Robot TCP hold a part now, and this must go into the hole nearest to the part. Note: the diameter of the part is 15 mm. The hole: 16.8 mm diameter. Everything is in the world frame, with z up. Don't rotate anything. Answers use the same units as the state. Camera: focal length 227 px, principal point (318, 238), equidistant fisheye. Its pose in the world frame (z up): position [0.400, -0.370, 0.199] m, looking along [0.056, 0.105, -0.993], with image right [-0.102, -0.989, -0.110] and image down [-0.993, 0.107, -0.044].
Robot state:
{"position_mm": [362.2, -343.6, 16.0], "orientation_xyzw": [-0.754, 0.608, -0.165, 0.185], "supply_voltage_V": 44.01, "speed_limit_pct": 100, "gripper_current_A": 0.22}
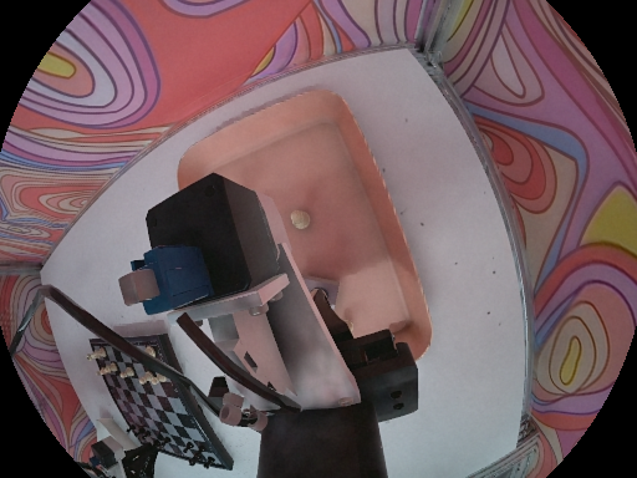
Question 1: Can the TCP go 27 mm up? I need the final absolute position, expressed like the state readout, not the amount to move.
[362.2, -343.6, 43.0]
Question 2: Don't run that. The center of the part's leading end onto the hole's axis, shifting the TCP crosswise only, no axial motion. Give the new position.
[362.0, -344.1, 16.0]
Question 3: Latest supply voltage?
44.01 V
